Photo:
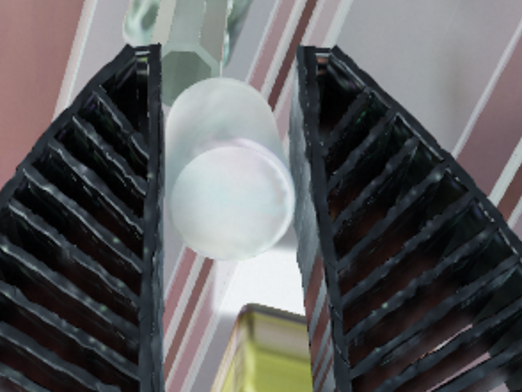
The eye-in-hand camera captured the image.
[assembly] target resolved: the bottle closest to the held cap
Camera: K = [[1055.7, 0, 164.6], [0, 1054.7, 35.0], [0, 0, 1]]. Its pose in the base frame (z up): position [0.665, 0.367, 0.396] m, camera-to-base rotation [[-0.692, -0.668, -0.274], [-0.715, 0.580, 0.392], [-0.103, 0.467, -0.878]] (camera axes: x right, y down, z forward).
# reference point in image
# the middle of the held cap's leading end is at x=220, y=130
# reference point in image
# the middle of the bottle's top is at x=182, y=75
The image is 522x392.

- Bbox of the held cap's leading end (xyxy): [166, 77, 275, 181]
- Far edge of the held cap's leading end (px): x=214, y=182
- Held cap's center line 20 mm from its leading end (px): x=227, y=175
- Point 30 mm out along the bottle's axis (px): x=162, y=192
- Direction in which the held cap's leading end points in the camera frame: [0.01, -0.21, 0.98]
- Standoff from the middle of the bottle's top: 8.3 mm
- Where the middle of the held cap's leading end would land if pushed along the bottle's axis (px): x=223, y=101
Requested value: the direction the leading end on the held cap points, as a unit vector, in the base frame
[-0.14, 0.26, -0.96]
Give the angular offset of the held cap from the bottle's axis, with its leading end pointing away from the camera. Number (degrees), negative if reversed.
17
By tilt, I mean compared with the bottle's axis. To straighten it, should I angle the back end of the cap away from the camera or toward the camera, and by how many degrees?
Away from the camera, 17 degrees
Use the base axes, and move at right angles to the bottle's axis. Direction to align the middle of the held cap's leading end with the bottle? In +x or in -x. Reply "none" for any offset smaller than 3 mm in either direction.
+x
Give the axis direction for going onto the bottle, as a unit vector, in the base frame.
[0.00, 0.00, -1.00]
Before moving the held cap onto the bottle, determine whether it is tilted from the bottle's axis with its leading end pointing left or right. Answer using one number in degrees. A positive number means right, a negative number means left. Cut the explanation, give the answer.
-3
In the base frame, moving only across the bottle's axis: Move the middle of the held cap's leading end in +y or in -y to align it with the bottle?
+y
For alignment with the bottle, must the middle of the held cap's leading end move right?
No
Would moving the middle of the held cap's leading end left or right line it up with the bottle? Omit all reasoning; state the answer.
Left
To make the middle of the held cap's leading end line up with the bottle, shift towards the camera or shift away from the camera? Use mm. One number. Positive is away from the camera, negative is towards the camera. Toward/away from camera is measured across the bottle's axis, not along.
-3.5
